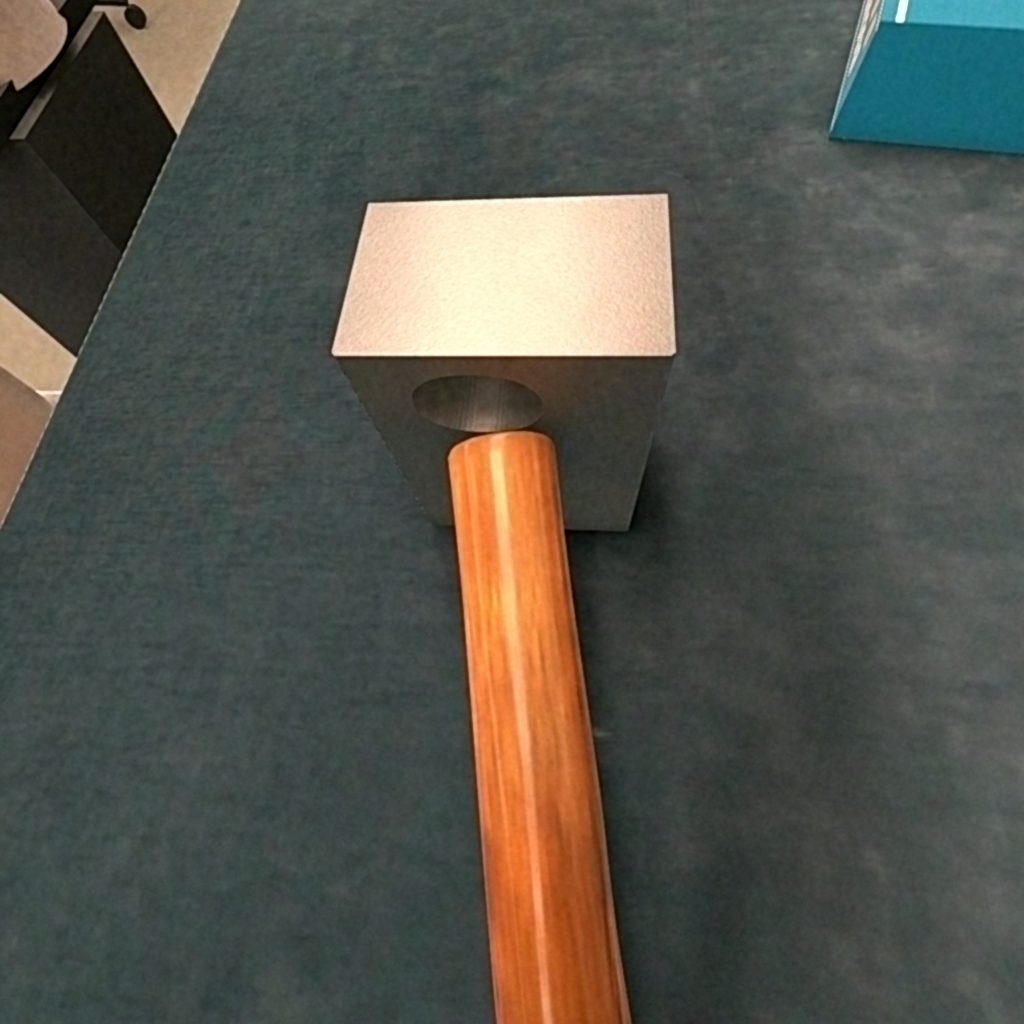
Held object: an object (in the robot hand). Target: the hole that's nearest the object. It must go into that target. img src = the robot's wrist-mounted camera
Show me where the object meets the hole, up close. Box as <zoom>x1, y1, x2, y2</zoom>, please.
<zoom>290, 220, 820, 750</zoom>
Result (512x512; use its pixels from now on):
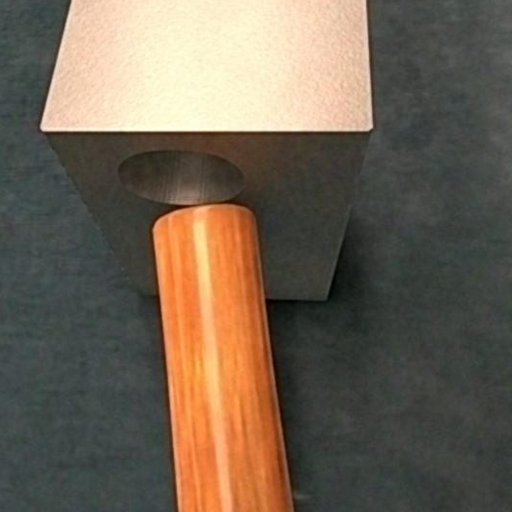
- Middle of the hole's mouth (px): (181, 179)
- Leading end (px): (203, 219)
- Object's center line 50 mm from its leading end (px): (226, 401)
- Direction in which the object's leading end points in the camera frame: [-0.12, -0.94, 0.33]
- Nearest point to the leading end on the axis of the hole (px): (178, 200)
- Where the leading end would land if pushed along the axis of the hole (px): (205, 199)
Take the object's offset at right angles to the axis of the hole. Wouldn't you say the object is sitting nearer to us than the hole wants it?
No
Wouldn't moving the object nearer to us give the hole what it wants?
Yes
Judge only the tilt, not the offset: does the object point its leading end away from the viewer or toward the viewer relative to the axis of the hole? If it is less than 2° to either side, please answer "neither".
Toward
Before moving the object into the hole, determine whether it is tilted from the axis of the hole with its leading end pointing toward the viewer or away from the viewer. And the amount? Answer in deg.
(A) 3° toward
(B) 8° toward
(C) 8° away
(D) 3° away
A
